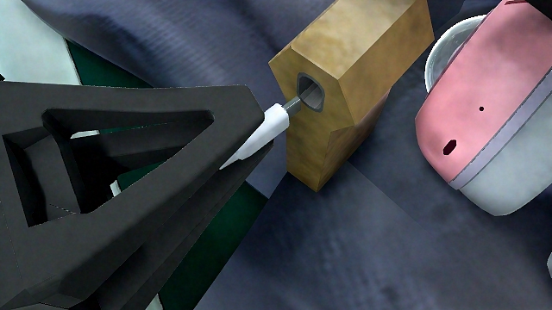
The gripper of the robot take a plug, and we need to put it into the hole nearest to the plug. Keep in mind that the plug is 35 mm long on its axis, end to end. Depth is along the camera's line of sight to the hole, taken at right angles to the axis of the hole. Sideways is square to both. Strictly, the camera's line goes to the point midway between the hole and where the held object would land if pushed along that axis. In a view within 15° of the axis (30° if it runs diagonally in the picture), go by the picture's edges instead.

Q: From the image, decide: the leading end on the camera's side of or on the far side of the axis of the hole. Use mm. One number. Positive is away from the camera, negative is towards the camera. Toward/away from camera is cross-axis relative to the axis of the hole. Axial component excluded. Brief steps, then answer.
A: Leading end at (298, 103), hole at (310, 93)
Gap along the axis ≈ 2.9 mm
Pushed straight in, it lands at (304, 97)
Its miss has a component of 7.8 px away from the camera
Scale that way ≈ 1.37 px/mm
Offset = 7.8 / 1.37 = 5.7 mm
=> 5.7
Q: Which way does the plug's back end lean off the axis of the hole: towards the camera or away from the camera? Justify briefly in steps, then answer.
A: If it were straight, the plug would be seen about 64° from end-on
It's seen about 73° from end-on
Its back end leans 73 - 64 = 9° away from the camera, so its leading end points towards the camera
=> Away
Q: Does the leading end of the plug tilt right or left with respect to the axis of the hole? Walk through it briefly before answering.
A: Leading end at (298, 103)
20 mm back along its center line: (251, 138)
If it were straight, that would be at (258, 143)
The difference has a component of 8.4 px left
At about 3.08 px/mm, that's 8.4 / 3.08 = 2.7 mm
Its back end leans asin(2.7 / 20) = 8° that way, so its leading end points right
=> Right
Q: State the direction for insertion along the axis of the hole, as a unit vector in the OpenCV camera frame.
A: [0.66, -0.68, 0.33]
